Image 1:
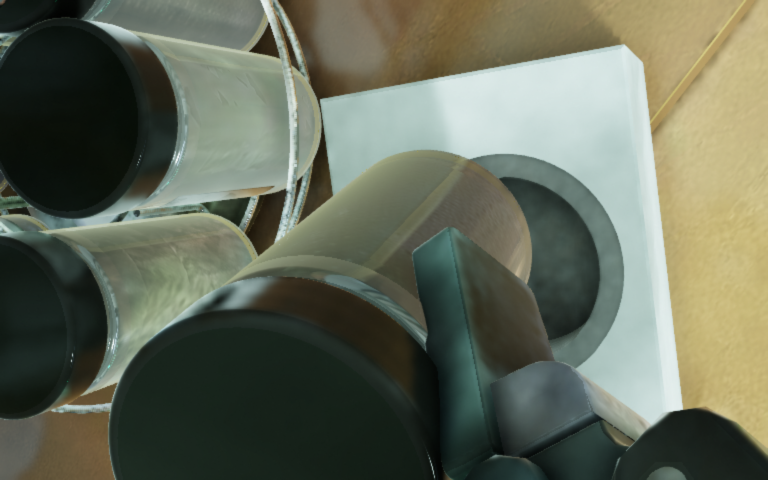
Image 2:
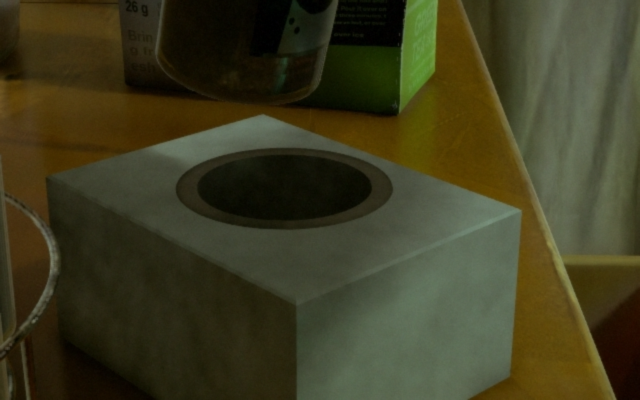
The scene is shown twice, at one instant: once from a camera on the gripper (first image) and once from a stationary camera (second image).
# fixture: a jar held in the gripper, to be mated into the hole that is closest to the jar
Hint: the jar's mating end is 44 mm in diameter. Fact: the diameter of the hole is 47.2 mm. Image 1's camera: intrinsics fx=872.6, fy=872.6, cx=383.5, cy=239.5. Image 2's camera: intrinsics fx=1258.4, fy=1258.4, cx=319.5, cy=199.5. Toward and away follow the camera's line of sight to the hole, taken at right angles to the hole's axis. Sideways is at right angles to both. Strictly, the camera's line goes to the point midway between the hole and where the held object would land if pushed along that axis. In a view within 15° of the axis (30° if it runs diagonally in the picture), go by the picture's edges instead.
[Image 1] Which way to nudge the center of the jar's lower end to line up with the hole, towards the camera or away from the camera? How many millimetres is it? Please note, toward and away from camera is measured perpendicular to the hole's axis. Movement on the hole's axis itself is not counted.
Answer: towards, 3 mm

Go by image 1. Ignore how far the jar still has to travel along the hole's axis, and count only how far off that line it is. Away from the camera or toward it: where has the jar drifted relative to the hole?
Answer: Away from it

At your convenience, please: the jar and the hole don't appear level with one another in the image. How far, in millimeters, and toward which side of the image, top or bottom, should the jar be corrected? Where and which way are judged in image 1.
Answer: Toward the bottom, 12 mm

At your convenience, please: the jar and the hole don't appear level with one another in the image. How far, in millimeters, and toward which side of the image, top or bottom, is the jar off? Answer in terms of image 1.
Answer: Toward the top, 12 mm

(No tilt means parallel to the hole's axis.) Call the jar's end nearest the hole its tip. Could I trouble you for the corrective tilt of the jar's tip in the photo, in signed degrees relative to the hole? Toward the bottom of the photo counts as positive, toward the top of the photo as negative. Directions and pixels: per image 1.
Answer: +13°

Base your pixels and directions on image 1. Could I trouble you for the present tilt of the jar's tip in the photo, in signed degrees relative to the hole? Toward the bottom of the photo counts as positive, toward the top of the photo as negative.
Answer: -13°

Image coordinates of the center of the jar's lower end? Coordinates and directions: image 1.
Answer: [432, 246]

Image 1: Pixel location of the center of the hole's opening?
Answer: [503, 272]

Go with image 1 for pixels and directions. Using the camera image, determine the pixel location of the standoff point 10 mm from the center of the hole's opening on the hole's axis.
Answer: [493, 277]

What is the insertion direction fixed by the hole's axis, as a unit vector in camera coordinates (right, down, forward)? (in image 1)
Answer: [0.36, -0.10, 0.93]

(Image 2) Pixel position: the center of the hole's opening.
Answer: [284, 185]

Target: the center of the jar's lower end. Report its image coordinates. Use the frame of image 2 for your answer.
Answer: [237, 69]

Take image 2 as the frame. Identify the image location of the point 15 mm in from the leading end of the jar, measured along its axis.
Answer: [246, 17]

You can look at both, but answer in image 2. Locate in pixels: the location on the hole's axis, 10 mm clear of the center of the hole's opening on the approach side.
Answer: [284, 150]

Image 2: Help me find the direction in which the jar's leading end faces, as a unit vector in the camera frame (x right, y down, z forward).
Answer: [-0.19, 0.85, 0.49]

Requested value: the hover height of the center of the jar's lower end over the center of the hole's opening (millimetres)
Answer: 32 mm

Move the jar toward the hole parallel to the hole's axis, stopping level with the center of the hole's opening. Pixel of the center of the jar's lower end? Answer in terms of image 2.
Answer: [239, 181]

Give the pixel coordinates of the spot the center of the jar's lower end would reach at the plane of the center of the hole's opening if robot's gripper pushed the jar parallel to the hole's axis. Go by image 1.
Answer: [471, 232]

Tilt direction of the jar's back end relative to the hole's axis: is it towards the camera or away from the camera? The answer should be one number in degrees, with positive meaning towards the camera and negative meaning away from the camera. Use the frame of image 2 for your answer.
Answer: 8

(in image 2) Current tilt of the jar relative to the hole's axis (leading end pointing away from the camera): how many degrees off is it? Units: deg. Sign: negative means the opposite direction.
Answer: 8
